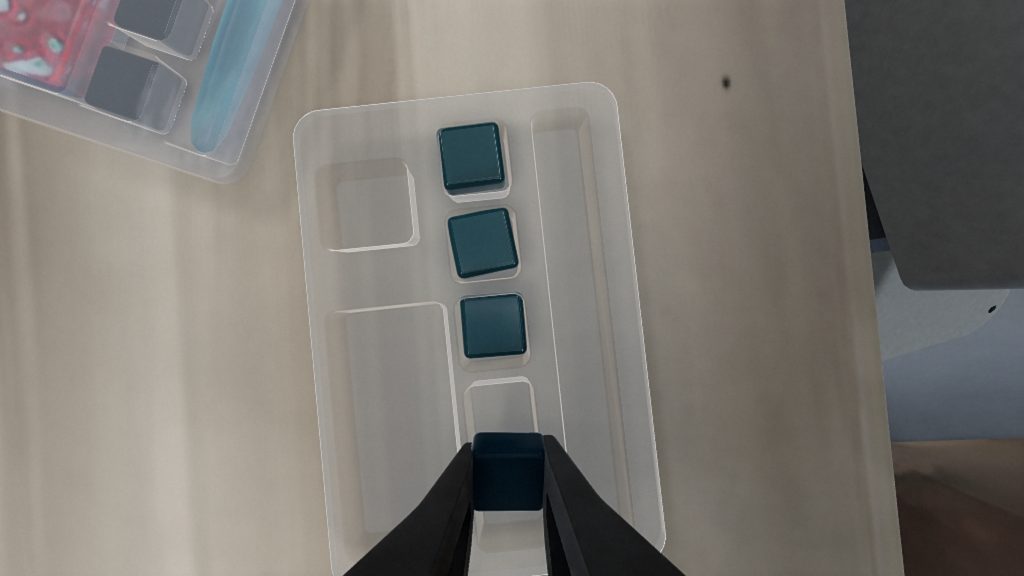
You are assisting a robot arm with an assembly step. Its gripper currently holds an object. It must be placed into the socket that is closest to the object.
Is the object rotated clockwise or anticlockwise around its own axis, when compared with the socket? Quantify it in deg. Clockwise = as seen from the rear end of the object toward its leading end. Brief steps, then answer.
Across its leading end, its midline runs from x=473, y=458 to x=542, y=458
Matched to the socket, that would run from x=473, y=461 to x=542, y=455
So it's rolled about 7° clockwise
So: clockwise, 7°

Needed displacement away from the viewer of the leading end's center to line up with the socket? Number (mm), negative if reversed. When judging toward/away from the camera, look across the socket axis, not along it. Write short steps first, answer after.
Leading end at x=508, y=458, socket at x=501, y=421
Gap along the axis ≈ 5.6 mm
Pushed straight in, it lands at x=508, y=450
Its miss has a component of 28.9 px away from the viewer
Scale that way ≈ 3.27 px/mm
Offset = 28.9 / 3.27 = 8.8 mm
So: -8.8

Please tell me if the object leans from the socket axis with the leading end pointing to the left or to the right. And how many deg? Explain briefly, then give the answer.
Leading end at x=508, y=458
10 mm back along its center line: x=508, y=485
If it were straight, that would be at x=507, y=474
The difference has a component of 1.6 px to the right
At about 3.74 px/mm, that's 1.6 / 3.74 = 0.4 mm
Its rear end leans asin(0.4 / 10) = 2° that way, so its leading end points to the left
So: left, 2°

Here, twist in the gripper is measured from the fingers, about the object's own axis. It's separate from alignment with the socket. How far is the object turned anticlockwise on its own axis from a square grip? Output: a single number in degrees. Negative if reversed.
-1

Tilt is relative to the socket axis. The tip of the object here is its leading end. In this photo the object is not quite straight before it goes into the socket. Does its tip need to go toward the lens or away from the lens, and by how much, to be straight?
Away from the lens, 18°

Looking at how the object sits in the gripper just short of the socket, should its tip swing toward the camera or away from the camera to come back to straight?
Its tip should swing 18° away from the camera.

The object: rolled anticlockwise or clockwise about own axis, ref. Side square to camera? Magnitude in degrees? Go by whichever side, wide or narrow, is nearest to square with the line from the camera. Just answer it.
clockwise, 2°

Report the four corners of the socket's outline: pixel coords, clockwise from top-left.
x=461, y=387, x=533, y=380, x=540, y=455, x=469, y=462

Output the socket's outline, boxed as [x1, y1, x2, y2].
[461, 380, 540, 462]

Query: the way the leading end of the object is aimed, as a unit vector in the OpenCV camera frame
[-0.02, -0.28, 0.96]

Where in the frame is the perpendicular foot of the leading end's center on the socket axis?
x=500, y=427

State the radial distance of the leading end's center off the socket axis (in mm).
9.2 mm
